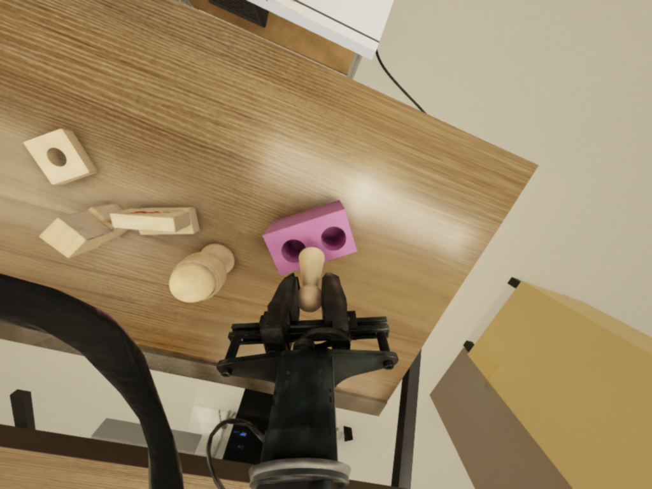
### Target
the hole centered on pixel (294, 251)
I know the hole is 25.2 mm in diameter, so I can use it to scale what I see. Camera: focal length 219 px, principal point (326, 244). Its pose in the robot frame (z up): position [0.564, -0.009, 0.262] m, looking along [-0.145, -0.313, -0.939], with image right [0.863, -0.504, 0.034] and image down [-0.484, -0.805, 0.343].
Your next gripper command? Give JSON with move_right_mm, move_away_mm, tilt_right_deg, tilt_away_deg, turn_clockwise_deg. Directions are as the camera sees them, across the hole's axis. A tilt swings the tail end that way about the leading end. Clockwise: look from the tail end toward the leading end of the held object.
{"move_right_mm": -18.0, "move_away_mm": 3.7, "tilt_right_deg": -2, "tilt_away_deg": -14, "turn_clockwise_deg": 0}
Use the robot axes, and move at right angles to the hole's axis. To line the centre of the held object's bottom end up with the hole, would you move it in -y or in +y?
+y
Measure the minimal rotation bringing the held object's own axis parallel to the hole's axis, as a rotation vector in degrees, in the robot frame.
[-12, 7, 0]
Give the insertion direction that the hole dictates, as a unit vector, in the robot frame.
[0.00, 0.00, -1.00]
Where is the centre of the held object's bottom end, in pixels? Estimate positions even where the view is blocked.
(311, 257)
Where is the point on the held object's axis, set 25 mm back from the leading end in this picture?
(311, 275)
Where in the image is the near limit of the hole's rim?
(295, 239)
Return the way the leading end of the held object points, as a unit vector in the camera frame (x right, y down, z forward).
[-0.03, -0.56, 0.83]
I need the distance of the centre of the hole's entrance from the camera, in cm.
22.3 cm
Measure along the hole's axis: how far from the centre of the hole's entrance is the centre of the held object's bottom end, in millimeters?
Can't tell exactly from this far: about 1 to 24 mm. A closer look would help.
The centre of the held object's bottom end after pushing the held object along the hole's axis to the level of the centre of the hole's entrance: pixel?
(312, 250)
